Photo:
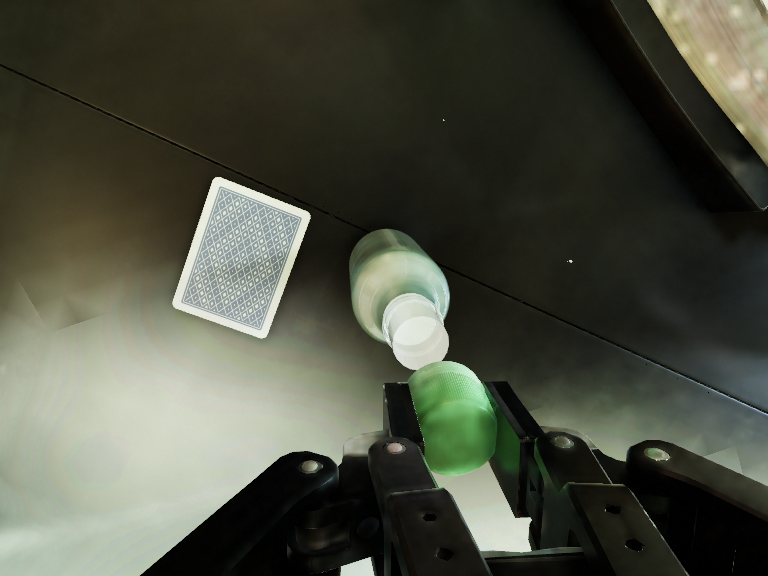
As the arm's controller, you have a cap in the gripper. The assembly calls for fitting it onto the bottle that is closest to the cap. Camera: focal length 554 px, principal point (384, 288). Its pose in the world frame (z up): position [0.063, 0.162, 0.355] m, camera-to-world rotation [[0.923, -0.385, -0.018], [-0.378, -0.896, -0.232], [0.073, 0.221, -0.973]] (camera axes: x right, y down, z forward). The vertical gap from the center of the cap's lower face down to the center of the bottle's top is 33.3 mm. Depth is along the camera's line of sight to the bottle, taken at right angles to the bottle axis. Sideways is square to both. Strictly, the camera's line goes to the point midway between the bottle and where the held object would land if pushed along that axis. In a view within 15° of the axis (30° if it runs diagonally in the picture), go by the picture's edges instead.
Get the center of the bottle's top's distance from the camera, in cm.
20.4 cm

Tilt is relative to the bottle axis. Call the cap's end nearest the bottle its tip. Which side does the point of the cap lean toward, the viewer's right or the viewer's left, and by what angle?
The viewer's right, 3°

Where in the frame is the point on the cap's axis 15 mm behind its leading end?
(450, 424)

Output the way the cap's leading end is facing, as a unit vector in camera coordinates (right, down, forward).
[-0.07, -0.34, 0.94]

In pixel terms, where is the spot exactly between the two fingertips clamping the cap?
(444, 412)

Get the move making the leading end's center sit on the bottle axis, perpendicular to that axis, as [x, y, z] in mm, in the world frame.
[0.4, 6.5, 0.0]

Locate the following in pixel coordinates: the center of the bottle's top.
(420, 343)

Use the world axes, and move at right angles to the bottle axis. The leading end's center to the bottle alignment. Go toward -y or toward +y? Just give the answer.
+y

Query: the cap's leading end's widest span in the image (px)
81 px

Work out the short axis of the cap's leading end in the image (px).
69 px

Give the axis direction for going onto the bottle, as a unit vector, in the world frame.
[0.00, 0.00, -1.00]

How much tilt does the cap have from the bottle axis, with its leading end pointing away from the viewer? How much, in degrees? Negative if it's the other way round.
-7

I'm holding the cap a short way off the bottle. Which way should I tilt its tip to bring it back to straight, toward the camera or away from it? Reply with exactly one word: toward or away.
away

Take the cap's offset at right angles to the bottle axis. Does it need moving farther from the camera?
No.

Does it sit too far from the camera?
Yes.

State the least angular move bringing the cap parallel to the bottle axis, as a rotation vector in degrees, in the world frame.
[-7, 3, 0]

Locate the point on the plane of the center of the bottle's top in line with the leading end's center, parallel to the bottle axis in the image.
(426, 359)

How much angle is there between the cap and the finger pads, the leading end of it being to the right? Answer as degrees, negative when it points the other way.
0
